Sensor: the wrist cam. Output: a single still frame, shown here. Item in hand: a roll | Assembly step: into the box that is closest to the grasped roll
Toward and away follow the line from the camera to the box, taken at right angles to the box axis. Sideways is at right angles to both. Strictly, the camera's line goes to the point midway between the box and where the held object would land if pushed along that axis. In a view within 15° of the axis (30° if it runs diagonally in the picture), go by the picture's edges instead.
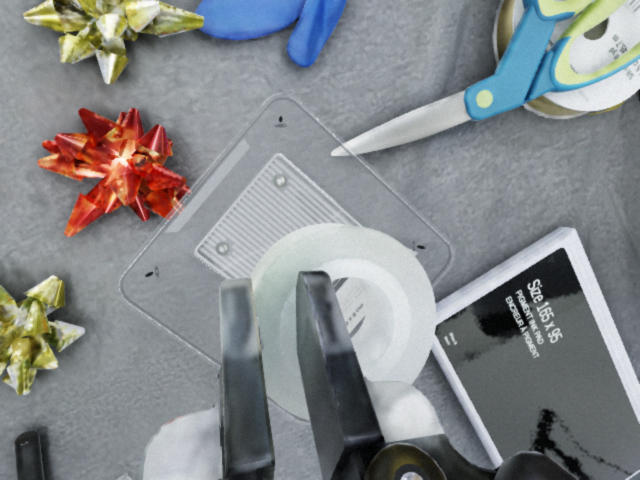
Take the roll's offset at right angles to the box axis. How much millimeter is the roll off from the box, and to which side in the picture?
4 mm to the right
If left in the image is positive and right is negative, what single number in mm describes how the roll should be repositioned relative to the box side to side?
+4 mm
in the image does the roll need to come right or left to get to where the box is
left
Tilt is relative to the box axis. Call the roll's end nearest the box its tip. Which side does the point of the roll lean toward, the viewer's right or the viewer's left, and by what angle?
The viewer's left, 6°
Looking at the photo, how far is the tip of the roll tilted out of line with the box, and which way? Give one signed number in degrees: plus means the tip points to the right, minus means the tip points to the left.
-6°
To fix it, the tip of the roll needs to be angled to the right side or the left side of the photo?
It needs to be angled to the right side.
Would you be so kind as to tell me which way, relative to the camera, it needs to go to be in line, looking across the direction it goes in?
Toward the camera
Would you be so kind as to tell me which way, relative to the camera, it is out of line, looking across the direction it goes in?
Away from the camera
